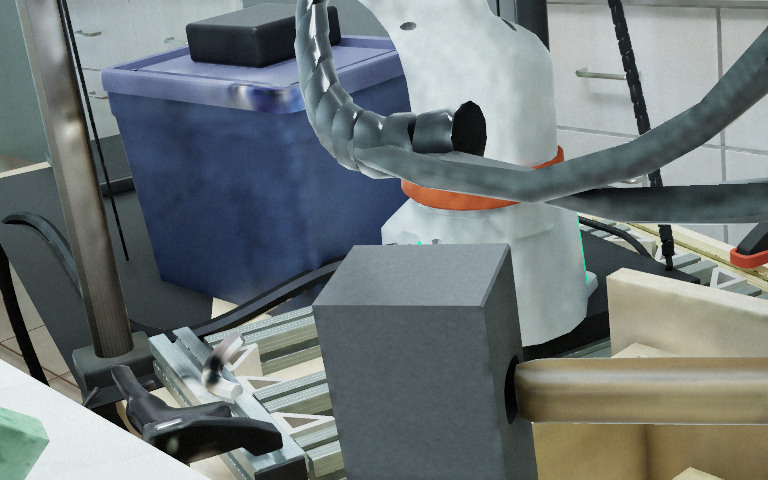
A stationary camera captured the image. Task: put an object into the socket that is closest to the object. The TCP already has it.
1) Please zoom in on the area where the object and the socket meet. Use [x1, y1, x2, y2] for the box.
[430, 210, 700, 480]
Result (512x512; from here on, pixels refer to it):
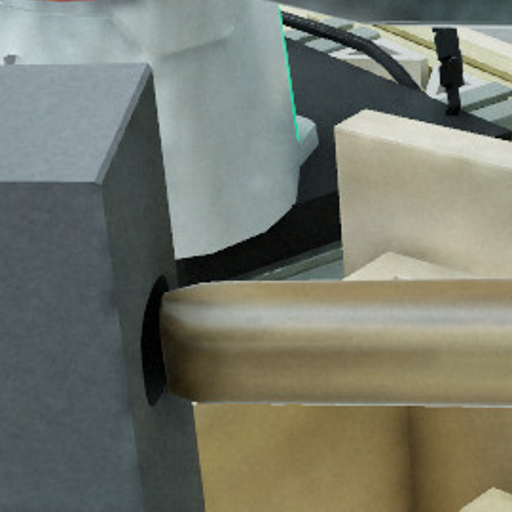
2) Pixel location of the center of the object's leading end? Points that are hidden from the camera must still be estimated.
[168, 343]
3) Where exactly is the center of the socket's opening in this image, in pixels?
[157, 339]
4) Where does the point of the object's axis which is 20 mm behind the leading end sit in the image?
[330, 343]
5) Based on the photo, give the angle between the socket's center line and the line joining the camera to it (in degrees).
77
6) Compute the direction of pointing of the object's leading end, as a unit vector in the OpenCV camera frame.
[-0.95, 0.04, 0.32]
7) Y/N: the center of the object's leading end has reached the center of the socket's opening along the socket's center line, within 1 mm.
Yes
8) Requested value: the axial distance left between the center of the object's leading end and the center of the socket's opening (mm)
0
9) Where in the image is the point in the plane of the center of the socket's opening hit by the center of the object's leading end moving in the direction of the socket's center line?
[166, 343]
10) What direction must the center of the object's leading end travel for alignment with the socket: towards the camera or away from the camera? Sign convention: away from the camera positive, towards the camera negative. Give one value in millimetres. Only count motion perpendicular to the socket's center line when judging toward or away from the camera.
-5
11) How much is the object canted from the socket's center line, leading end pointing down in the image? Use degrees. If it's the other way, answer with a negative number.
1
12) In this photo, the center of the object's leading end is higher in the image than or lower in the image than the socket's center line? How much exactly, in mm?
0 mm
